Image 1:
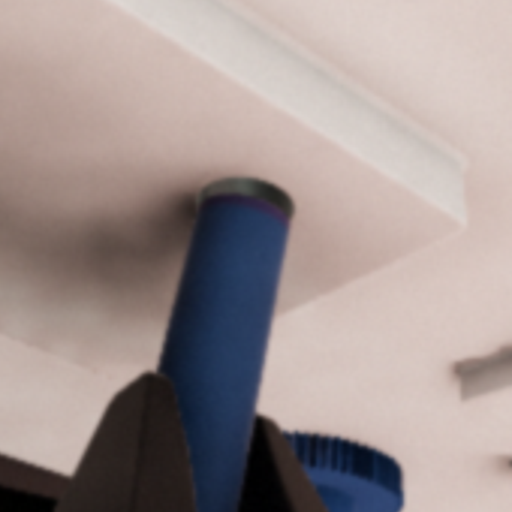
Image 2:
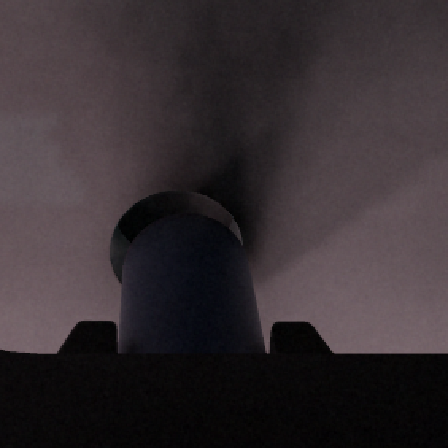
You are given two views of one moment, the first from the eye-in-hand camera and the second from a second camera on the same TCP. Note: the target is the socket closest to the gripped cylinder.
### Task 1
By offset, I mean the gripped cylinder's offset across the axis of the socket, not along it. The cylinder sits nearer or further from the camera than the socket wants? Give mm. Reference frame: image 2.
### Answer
Further, 2 mm.
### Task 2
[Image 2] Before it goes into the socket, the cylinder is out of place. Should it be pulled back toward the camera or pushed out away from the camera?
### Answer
Pulled back
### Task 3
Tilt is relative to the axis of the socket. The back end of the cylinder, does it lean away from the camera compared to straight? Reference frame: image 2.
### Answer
No
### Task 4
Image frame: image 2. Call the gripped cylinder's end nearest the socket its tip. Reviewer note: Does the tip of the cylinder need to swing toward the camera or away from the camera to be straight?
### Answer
The tip needs to swing 10° toward the camera.
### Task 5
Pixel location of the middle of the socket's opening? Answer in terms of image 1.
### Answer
[245, 206]
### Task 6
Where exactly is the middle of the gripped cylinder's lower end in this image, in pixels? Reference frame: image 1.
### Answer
[244, 214]
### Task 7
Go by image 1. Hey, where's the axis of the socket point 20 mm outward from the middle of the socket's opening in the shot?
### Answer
[233, 311]
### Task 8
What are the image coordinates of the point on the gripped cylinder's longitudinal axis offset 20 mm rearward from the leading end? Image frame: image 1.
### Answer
[219, 328]
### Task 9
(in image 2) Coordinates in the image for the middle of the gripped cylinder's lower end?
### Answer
[186, 273]
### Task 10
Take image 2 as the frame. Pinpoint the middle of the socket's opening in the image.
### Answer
[176, 251]
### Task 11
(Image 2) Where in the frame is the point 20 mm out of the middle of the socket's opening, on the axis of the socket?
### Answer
[180, 332]
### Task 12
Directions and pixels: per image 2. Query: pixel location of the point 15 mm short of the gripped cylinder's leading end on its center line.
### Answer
[188, 315]
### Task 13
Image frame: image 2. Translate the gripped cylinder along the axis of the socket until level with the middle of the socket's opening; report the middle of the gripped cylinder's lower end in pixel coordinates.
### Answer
[185, 261]
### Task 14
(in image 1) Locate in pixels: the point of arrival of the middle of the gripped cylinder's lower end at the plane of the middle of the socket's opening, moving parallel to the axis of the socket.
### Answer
[246, 200]
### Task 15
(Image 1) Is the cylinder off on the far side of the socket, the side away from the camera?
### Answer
No
